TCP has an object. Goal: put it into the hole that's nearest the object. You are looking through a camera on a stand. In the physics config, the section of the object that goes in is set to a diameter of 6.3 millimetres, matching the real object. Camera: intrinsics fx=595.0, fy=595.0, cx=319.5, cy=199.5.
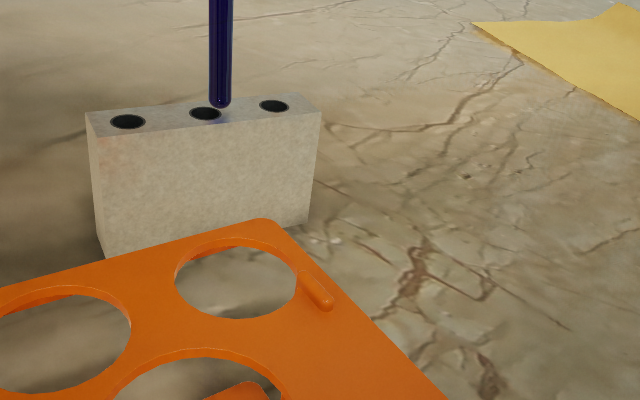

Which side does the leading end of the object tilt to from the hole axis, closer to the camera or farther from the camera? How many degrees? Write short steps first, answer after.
Leading end at (219, 107)
20 mm back along its center line: (220, 37)
If it were straight, that would be at (222, 37)
The difference has a component of 0.3 px closer to the camera
At about 1.25 px/mm, that's 0.3 / 1.25 = 0.2 mm
Its rear end leans asin(0.2 / 20) = 1° that way, so its leading end points farther from the camera
Answer: Farther, 1°
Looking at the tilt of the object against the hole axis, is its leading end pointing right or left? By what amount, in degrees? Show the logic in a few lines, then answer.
Leading end at (219, 107)
20 mm back along its center line: (220, 37)
If it were straight, that would be at (222, 37)
The difference has a component of 1.5 px left
At about 3.92 px/mm, that's 1.5 / 3.92 = 0.4 mm
Its rear end leans asin(0.4 / 20) = 1° that way, so its leading end points right
Answer: Right, 1°
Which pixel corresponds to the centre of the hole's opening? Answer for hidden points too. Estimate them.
(205, 113)
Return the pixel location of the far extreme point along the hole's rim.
(205, 107)
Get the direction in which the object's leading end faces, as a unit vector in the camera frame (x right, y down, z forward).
[-0.10, 0.83, 0.55]
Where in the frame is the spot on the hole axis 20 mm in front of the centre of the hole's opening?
(206, 42)
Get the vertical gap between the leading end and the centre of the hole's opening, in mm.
0.9 mm
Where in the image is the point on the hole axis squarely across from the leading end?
(205, 110)
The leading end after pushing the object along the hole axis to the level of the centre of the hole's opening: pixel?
(219, 111)
